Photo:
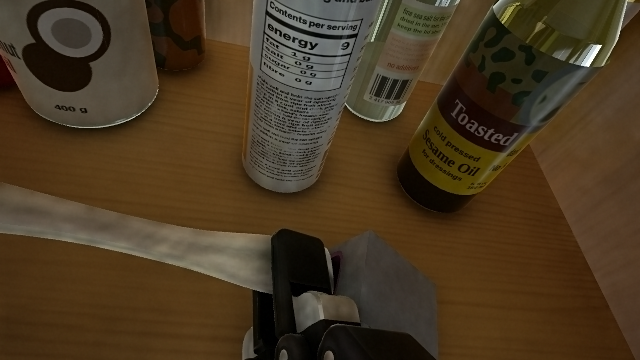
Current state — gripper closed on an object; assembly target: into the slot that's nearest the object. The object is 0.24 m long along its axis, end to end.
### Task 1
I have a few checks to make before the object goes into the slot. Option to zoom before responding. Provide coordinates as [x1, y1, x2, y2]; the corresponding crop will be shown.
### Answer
[170, 120, 410, 360]
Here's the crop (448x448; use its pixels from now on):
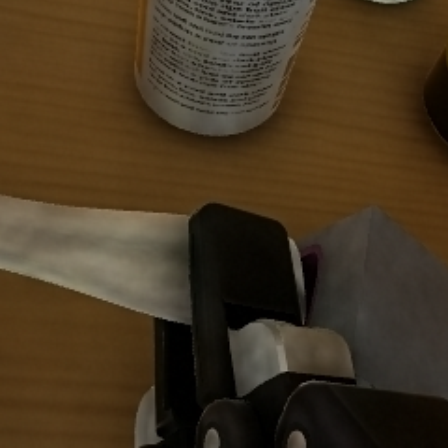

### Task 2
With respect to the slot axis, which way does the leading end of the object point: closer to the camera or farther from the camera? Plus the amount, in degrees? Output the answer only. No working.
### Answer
Farther, 11 deg

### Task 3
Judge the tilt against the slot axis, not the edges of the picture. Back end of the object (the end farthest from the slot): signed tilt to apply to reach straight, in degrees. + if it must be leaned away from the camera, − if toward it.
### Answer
11°

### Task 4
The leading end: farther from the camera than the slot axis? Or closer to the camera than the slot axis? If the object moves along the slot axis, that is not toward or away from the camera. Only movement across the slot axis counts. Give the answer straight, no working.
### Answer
Closer

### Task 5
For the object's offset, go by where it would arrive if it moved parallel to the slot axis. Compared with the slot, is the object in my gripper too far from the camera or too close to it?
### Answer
It's too close to the camera.

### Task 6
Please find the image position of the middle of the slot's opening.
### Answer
(298, 296)

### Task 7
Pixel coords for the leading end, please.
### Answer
(294, 286)

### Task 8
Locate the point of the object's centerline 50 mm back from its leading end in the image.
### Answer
(74, 253)

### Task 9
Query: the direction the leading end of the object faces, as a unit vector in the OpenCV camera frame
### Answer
[0.78, 0.26, 0.56]

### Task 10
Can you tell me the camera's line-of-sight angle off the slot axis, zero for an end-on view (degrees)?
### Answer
58 deg

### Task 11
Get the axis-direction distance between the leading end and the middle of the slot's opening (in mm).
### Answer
6 mm

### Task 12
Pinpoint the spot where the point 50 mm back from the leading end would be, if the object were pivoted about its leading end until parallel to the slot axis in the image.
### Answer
(110, 152)

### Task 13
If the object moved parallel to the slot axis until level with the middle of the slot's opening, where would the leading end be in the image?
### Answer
(312, 299)
